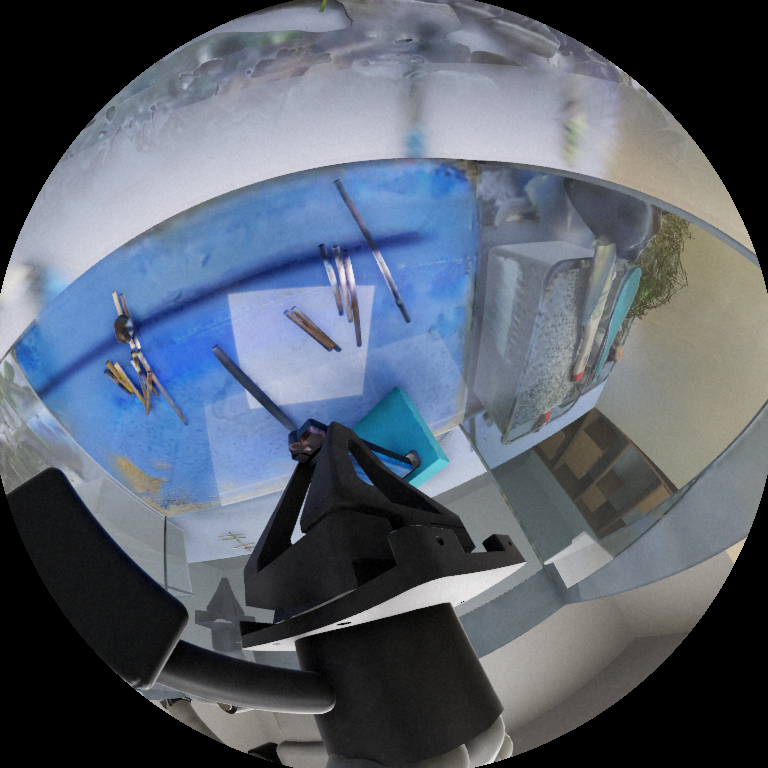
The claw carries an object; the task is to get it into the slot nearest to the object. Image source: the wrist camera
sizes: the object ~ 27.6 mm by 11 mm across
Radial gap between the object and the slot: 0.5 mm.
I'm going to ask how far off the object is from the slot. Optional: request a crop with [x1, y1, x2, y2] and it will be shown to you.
[260, 370, 460, 570]
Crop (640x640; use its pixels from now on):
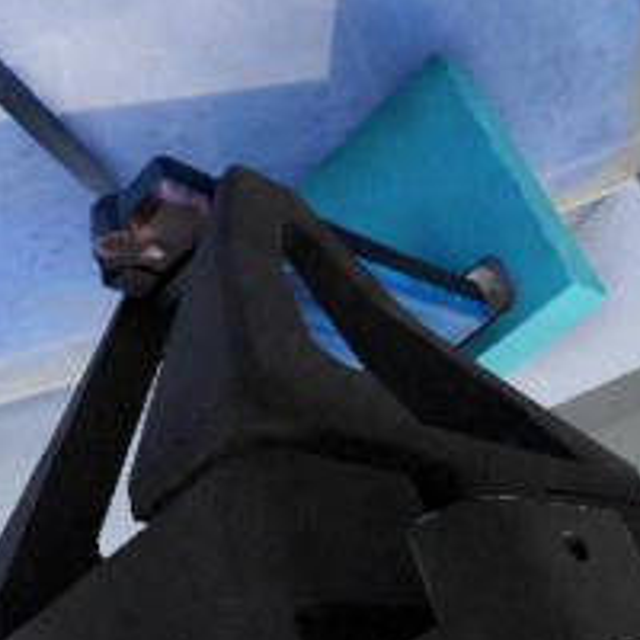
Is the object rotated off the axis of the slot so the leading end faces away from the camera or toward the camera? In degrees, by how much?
Toward, 3°
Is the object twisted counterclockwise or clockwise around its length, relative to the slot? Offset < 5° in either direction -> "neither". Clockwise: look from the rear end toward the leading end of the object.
neither
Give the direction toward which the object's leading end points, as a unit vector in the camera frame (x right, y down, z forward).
[0.67, 0.43, 0.61]
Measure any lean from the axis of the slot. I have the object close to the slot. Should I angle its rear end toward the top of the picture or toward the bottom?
Bottom
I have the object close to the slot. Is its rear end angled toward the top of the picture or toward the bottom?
Top
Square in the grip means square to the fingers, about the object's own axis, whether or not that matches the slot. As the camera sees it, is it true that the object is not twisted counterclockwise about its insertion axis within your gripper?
Yes
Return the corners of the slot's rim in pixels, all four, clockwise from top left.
(397, 333), (486, 260), (509, 302), (415, 375)
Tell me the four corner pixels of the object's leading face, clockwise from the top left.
(397, 348), (480, 280), (498, 315), (411, 384)
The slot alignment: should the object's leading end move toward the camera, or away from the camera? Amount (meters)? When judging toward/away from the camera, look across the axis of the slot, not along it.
Away, 0.0004 m
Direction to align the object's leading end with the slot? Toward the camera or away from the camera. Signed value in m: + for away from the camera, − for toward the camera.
0.0004
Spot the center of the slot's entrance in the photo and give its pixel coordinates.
(451, 319)
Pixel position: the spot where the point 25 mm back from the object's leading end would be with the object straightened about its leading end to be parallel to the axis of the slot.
(371, 312)
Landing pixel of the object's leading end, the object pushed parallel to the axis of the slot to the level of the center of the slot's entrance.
(448, 333)
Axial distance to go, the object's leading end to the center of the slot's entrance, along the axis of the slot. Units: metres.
0.0008 m
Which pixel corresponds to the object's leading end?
(446, 333)
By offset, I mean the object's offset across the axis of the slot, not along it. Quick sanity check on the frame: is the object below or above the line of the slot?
Below
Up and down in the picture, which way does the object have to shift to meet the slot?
Up
